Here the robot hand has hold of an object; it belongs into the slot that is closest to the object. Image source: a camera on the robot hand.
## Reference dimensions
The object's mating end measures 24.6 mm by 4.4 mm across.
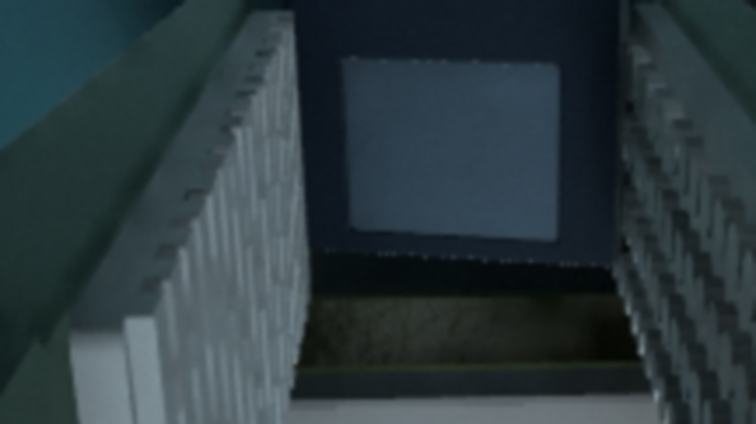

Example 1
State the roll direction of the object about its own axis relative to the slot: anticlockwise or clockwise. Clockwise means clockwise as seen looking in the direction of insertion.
Clockwise

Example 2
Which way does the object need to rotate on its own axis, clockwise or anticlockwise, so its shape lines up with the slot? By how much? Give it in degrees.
Anticlockwise, 15 deg

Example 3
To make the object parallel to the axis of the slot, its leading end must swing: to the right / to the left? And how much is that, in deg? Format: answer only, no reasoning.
Left, 1 deg

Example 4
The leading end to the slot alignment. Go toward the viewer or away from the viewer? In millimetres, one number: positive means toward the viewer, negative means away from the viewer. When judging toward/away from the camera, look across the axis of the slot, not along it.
-0.4

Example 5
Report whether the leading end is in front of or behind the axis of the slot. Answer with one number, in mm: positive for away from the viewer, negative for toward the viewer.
-0.4

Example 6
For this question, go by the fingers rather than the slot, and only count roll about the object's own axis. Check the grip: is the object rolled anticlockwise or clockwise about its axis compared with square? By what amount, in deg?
Clockwise, 15 deg

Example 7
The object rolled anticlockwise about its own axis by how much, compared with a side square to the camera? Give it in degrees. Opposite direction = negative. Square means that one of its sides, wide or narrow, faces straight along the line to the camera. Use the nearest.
-14

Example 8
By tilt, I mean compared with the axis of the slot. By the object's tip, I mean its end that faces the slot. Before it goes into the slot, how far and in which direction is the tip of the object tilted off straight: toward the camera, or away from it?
11° toward the camera

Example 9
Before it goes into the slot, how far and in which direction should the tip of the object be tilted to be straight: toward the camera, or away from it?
11° away from the camera

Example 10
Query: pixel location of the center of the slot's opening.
[468, 330]

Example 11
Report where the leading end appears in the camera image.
[459, 249]

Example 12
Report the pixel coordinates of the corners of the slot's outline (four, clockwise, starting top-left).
[282, 301], [650, 294], [665, 360], [273, 368]

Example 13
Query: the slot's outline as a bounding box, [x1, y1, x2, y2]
[273, 294, 665, 368]

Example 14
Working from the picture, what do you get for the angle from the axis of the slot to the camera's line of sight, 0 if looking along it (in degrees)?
59 deg

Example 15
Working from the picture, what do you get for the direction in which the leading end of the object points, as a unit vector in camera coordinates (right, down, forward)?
[0.02, 0.90, 0.44]

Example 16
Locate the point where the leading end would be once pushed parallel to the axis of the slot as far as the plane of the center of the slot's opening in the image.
[459, 332]
